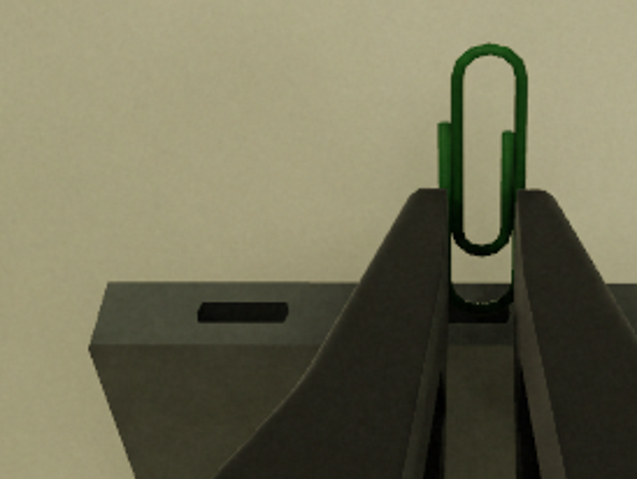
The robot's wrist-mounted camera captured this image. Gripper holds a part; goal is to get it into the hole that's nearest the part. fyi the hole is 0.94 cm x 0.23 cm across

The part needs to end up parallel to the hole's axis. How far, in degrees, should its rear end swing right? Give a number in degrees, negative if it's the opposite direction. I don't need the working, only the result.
-0.2
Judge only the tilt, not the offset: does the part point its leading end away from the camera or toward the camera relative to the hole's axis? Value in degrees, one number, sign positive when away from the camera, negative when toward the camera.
-17.5
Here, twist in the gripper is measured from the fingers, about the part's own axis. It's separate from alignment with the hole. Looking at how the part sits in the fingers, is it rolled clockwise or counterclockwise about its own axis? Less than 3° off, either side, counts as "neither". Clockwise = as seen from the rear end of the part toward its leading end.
neither
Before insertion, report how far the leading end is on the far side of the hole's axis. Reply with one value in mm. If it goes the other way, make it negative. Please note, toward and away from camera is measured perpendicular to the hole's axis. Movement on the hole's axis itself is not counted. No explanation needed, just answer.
-3.9
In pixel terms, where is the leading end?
(481, 315)
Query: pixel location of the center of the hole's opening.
(464, 312)
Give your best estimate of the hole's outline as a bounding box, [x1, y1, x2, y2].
[418, 302, 510, 323]
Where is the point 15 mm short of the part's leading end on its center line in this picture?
(482, 182)
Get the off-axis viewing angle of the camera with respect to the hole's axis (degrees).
32.7
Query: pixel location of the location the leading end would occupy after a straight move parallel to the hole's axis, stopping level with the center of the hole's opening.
(481, 347)
